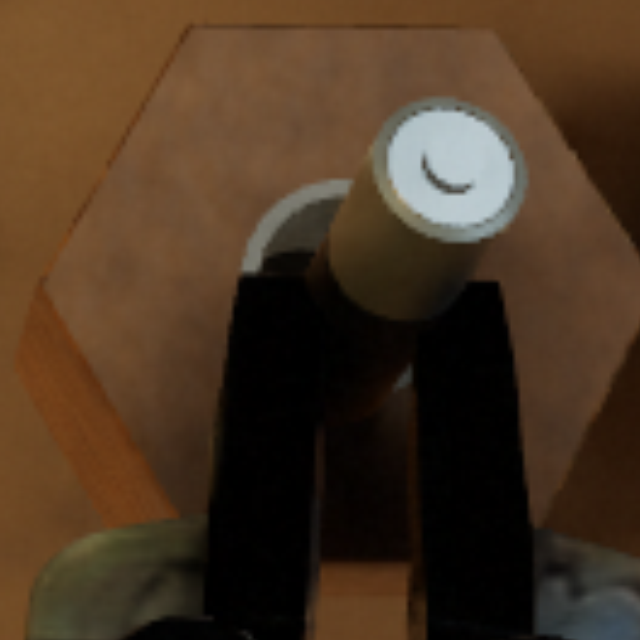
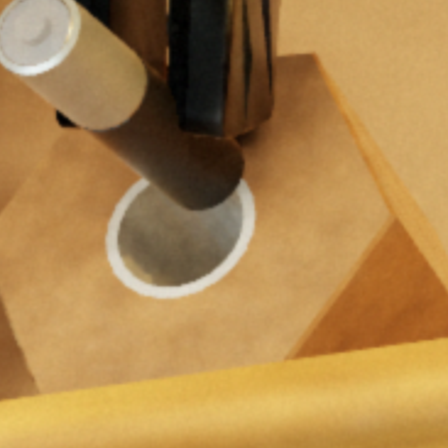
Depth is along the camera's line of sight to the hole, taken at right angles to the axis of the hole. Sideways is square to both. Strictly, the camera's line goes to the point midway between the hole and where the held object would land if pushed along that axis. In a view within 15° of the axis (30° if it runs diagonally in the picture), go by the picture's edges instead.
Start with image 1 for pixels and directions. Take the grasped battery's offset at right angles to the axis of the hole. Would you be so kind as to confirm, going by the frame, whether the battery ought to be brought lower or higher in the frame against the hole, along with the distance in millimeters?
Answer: Higher, 7.0 mm

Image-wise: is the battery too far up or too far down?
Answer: Too far down

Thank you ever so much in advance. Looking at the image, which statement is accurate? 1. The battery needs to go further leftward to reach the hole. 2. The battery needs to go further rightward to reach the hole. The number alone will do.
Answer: 2

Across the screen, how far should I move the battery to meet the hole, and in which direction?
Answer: 2.3 mm to the right

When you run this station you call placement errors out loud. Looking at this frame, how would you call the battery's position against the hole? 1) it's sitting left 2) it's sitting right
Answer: 1

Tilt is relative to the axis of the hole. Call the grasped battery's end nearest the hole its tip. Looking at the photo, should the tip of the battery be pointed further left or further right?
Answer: It should be pointed further right.

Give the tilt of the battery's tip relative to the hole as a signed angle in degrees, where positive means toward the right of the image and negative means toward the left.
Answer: -1.6°

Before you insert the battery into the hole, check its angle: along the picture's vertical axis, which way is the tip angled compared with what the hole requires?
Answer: Down

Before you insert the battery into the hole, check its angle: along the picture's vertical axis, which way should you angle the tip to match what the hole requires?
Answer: Up
